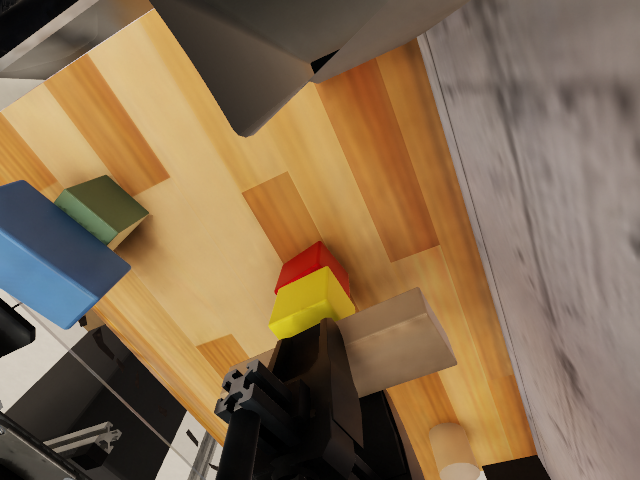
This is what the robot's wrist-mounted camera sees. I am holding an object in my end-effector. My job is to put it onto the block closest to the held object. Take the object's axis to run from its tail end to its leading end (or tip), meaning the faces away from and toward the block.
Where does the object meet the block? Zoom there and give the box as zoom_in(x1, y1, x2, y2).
zoom_in(220, 180, 520, 480)
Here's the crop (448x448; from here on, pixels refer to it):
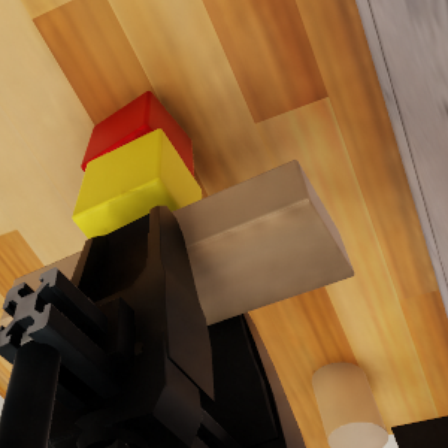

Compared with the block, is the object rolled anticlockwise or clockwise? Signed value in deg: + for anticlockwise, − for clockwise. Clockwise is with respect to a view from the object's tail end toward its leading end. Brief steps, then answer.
Across its leading end, its midline runs from (44, 304) to (318, 195)
Matched to the block, that would run from (42, 303) to (319, 197)
So it's rolled about 1° anticlockwise
Answer: 1

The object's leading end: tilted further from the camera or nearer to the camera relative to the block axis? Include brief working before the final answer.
Leading end at (167, 255)
10 mm back along its center line: (167, 286)
If it were straight, that would be at (167, 284)
The difference has a component of 2.1 px further from the camera
At about 2.71 px/mm, that's 2.1 / 2.71 = 0.8 mm
Its tail end leans asin(0.8 / 10) = 5° that way, so its leading end points nearer to the camera
Answer: nearer

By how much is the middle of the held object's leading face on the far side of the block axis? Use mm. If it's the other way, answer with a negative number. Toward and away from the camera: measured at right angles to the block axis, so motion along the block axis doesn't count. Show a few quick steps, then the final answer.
Leading end at (167, 255), block at (139, 235)
Gap along the axis ≈ 5.6 mm
Pushed straight on, it lands at (167, 241)
Its miss has a component of 4.4 px further from the camera
Scale that way ≈ 2.59 px/mm
Offset = 4.4 / 2.59 = 1.7 mm
Answer: 1.7
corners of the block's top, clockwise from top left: (68, 219), (157, 178), (208, 250), (123, 285)
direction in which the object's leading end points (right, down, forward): [0.03, -0.50, 0.86]
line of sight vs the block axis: 43°
